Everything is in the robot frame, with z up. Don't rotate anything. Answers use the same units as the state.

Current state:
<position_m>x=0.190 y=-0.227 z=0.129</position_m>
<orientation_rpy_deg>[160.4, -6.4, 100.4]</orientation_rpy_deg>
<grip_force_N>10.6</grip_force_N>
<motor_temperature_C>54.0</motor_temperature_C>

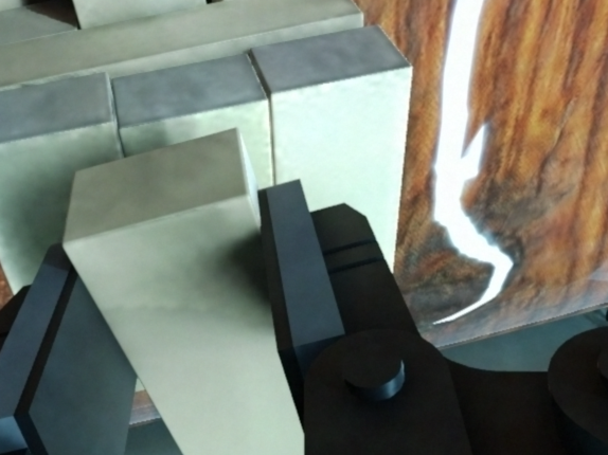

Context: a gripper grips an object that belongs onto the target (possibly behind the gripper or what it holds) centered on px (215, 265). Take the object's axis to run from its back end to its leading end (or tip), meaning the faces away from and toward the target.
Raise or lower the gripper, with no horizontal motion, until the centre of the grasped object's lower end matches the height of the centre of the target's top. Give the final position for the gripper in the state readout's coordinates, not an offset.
x=0.190 y=-0.227 z=0.115
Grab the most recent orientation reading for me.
[160.4, -6.4, 100.4]
